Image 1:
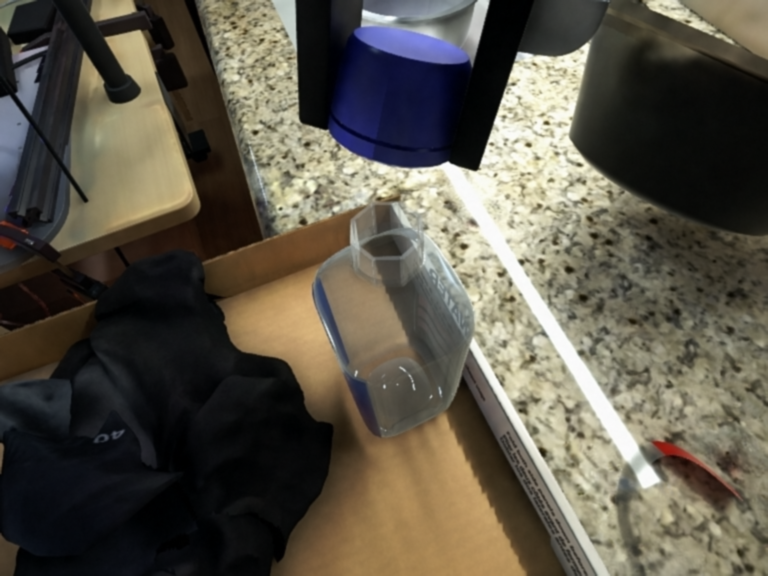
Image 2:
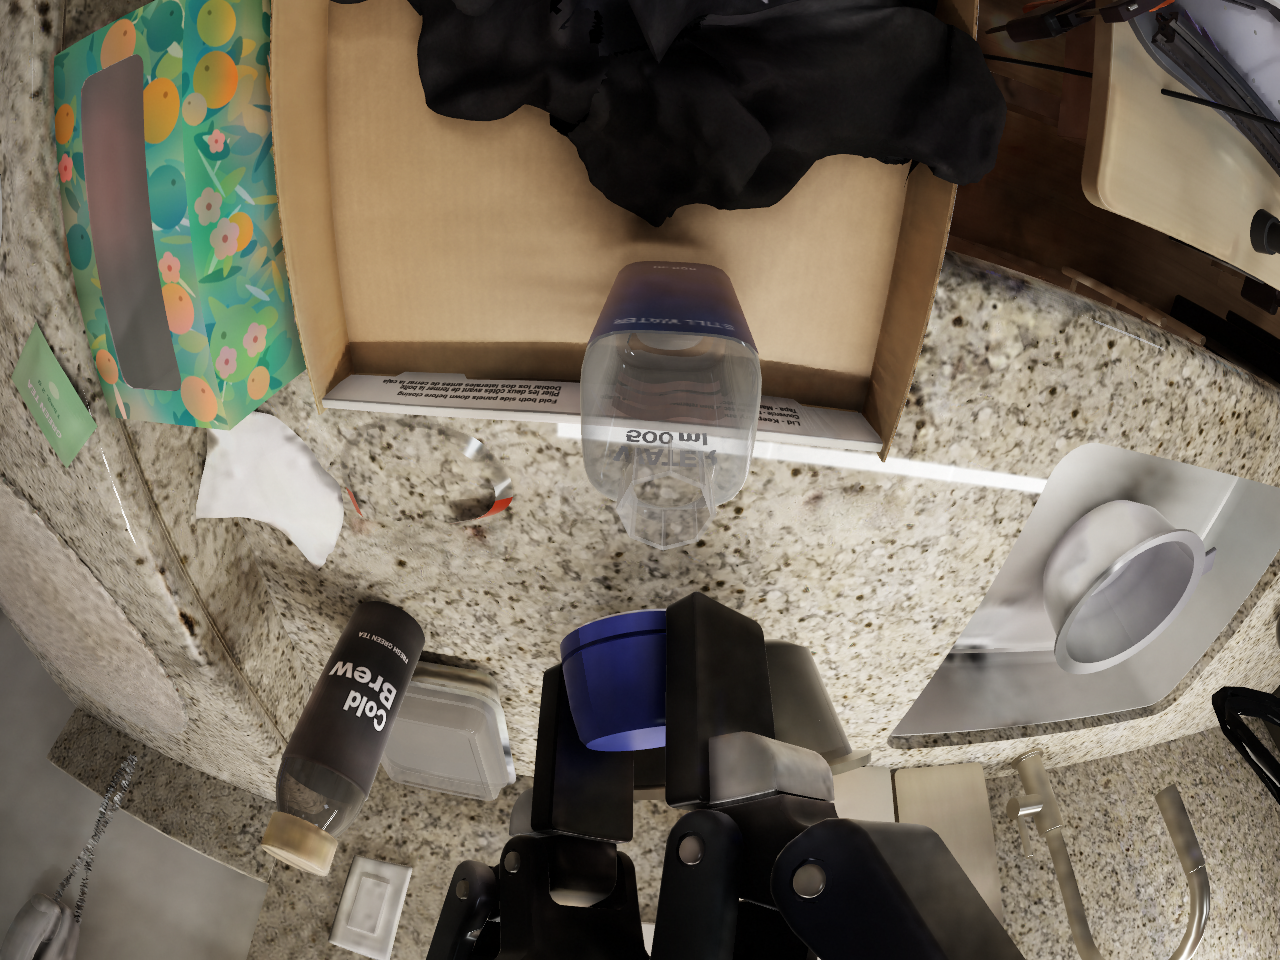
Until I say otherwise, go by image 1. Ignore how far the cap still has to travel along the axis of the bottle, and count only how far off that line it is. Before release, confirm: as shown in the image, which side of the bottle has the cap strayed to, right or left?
Right
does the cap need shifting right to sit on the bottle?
no
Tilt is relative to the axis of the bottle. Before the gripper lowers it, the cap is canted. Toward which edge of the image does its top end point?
Right
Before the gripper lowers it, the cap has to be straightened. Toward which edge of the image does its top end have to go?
Left
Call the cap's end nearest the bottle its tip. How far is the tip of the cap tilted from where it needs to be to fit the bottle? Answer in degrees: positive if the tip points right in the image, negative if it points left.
-14°
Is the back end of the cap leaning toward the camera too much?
No
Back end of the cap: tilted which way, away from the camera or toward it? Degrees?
Away from the camera, 18°
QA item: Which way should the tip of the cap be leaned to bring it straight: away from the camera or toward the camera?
The tip should be leaned 18° away from the camera.
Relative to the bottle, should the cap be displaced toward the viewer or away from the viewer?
Away from the viewer
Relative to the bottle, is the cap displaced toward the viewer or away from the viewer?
Toward the viewer
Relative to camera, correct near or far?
Far
